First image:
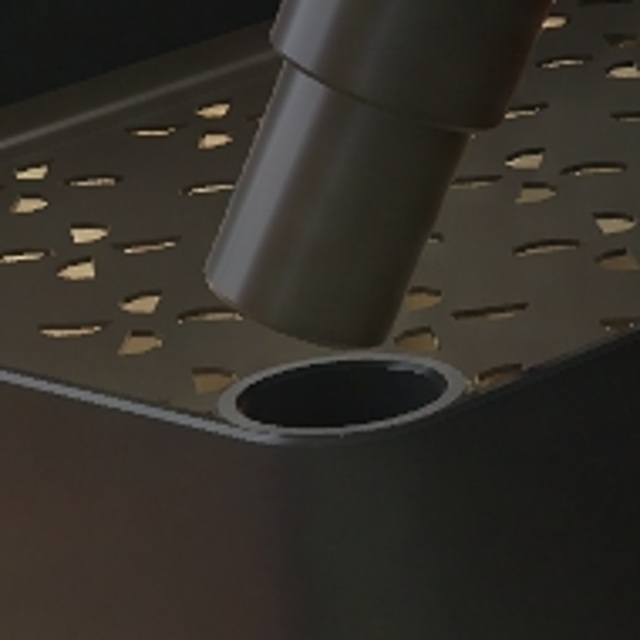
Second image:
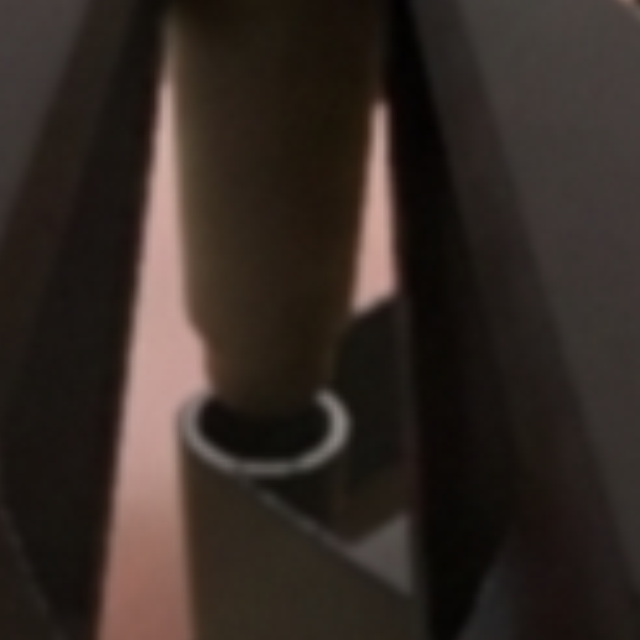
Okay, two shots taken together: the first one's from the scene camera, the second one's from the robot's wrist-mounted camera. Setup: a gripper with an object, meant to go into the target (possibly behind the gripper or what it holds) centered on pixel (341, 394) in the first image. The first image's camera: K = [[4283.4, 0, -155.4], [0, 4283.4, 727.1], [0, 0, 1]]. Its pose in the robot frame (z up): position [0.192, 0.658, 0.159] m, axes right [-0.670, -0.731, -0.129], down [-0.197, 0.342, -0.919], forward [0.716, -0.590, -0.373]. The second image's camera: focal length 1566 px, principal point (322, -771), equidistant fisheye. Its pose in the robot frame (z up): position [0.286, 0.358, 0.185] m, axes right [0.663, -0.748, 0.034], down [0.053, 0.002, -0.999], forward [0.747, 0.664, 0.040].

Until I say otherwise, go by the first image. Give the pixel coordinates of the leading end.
(293, 310)
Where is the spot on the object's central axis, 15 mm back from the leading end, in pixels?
(373, 110)
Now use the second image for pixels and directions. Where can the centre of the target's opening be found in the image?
(264, 422)
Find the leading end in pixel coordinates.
(267, 365)
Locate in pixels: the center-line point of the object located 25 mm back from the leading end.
(270, 261)
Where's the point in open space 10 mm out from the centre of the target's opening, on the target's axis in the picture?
(265, 355)
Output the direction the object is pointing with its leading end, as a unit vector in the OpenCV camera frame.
[-0.03, 0.91, 0.40]
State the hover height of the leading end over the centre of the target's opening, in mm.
6.3 mm
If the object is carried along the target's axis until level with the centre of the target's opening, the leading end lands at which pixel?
(266, 407)
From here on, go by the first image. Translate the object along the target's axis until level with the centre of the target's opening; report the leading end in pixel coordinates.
(301, 396)
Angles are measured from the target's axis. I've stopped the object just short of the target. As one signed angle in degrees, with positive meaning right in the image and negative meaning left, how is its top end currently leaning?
26°
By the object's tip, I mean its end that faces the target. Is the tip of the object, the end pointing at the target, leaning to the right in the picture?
No
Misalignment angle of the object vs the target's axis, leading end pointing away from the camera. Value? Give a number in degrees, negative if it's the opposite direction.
1
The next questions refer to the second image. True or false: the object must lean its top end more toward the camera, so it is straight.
False
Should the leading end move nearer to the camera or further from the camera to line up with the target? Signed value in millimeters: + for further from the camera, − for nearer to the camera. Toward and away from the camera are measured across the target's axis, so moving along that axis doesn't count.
-2.7
